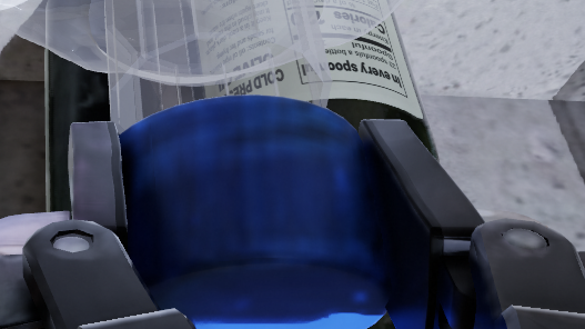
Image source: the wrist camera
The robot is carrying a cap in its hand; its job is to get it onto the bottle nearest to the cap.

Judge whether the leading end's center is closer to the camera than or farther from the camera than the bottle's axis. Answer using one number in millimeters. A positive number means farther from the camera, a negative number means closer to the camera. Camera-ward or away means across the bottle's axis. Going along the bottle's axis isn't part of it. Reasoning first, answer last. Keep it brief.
Leading end at (230, 159), bottle at (219, 103)
Gap along the axis ≈ 7.4 mm
Pushed straight on, it lands at (224, 122)
Its miss has a component of 19.6 px farther from the camera
Scale that way ≈ 3.65 px/mm
Offset = 19.6 / 3.65 = 5.4 mm
Final answer: +5.4
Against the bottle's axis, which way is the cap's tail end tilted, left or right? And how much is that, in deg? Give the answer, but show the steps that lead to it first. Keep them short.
Leading end at (230, 159)
20 mm back along its center line: (243, 276)
If it were straight, that would be at (246, 269)
The difference has a component of 3.7 px left
At about 6.7 px/mm, that's 3.7 / 6.7 = 0.6 mm
Its tail end leans asin(0.6 / 20) = 2° that way, so its leading end points right
Final answer: left, 2°
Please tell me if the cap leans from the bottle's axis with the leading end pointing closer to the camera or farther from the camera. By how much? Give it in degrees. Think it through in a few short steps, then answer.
Leading end at (230, 159)
20 mm back along its center line: (243, 276)
If it were straight, that would be at (246, 269)
The difference has a component of 7.3 px farther from the camera
At about 3.24 px/mm, that's 7.3 / 3.24 = 2.3 mm
Its tail end leans asin(2.3 / 20) = 7° that way, so its leading end points closer to the camera
Final answer: closer, 7°
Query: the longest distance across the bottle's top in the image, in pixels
223 px
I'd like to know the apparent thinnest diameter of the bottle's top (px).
134 px
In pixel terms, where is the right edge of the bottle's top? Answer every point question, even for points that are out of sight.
(333, 88)
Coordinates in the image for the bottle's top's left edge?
(108, 118)
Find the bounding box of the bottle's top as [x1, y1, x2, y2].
[109, 30, 329, 166]
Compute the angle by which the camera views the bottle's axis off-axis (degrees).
53°
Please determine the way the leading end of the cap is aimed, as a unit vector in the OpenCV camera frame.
[-0.01, -0.83, 0.56]
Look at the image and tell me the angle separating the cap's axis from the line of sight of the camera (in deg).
62°
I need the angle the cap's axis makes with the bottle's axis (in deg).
7°
